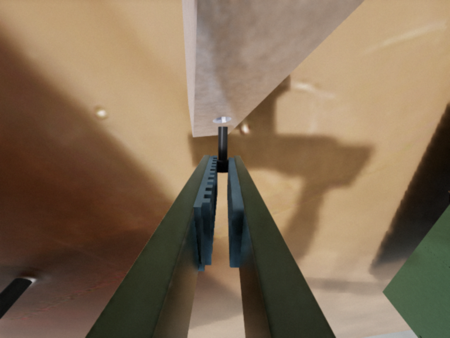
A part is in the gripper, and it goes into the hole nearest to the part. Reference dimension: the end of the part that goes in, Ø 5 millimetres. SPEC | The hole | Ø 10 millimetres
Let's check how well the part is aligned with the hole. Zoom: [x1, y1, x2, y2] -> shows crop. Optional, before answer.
[170, 90, 270, 190]
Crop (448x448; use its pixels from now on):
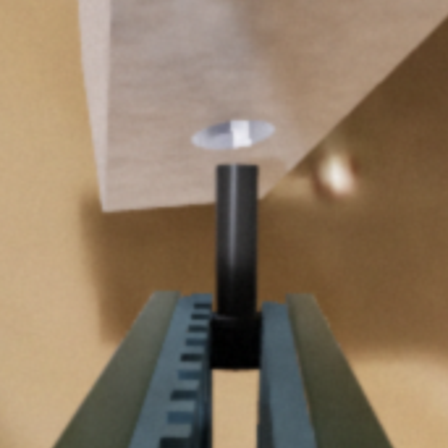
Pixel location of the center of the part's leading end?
(237, 166)
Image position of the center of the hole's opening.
(233, 135)
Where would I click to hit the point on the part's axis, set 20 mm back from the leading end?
(236, 339)
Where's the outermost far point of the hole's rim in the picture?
(234, 147)
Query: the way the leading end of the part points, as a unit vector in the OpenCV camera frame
[0.00, -0.99, -0.16]
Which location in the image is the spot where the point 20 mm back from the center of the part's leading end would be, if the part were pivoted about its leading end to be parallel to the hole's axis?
(260, 340)
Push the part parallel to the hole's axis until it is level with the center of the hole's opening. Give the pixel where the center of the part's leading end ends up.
(231, 128)
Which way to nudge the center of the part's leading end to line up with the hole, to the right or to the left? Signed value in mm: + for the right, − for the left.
+0.1
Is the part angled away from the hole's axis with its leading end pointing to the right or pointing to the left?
right
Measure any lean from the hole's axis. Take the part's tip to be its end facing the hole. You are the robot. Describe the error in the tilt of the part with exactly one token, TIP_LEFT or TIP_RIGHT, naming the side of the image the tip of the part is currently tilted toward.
TIP_RIGHT
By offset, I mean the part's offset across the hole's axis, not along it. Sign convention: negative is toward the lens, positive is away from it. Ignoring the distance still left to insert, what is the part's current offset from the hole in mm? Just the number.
-2.6
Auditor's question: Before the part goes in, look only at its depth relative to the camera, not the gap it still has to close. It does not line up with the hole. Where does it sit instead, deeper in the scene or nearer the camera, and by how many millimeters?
Nearer the camera, 2.6 mm
